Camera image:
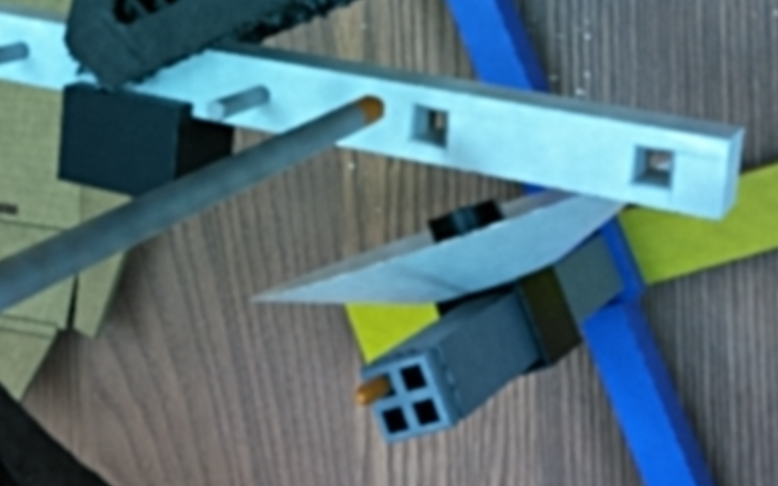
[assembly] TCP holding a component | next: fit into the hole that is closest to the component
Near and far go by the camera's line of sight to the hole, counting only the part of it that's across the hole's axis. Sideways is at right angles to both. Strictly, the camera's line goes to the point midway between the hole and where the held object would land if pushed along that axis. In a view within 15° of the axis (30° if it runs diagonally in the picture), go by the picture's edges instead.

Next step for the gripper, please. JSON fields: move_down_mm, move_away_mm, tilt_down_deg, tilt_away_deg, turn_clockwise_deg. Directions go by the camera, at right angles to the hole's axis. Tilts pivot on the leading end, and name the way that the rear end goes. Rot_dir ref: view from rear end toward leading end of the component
{"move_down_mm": 6.8, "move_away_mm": -2.3, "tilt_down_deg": -2, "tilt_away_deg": 0, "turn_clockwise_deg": 0}
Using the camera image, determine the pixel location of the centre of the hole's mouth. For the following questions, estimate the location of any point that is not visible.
[428, 126]
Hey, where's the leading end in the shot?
[379, 105]
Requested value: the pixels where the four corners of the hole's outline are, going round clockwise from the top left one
[413, 106], [447, 112], [443, 146], [410, 140]
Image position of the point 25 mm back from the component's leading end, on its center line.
[328, 129]
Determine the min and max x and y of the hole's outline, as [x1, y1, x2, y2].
[410, 106, 447, 146]
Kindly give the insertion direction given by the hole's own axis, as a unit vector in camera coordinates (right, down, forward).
[0.50, -0.04, 0.86]
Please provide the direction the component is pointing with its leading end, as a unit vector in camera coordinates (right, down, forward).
[0.49, -0.07, 0.87]
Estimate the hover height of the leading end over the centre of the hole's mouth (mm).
12.6 mm
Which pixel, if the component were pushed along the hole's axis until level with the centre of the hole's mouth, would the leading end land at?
[402, 96]
